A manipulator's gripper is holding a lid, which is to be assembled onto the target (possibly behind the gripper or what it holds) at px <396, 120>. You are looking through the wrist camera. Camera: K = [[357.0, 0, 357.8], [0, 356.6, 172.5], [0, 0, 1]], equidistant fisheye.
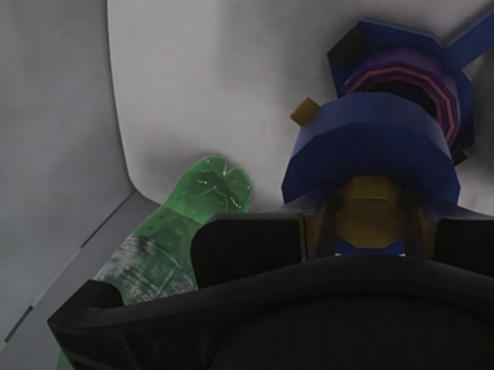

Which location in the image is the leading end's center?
(371, 163)

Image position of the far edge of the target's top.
(380, 168)

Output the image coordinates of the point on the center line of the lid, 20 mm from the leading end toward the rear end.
(370, 191)

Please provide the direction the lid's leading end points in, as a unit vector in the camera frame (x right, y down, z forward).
[0.03, -0.59, 0.81]

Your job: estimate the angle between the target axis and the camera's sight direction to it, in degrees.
29

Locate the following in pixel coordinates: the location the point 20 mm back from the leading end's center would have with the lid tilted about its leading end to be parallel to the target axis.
(361, 191)

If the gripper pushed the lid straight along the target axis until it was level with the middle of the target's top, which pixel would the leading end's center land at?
(381, 135)

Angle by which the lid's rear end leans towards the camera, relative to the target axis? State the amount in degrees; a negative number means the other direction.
3

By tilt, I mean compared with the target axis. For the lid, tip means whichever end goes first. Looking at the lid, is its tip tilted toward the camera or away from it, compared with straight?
away

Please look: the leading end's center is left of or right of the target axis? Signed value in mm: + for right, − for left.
-5.1

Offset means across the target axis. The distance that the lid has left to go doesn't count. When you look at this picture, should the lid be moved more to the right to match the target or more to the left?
right

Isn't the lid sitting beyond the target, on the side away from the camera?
Yes

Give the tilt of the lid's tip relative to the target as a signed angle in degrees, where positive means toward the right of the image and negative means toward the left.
-11°

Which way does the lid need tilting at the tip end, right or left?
Right

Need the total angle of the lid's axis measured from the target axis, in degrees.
12
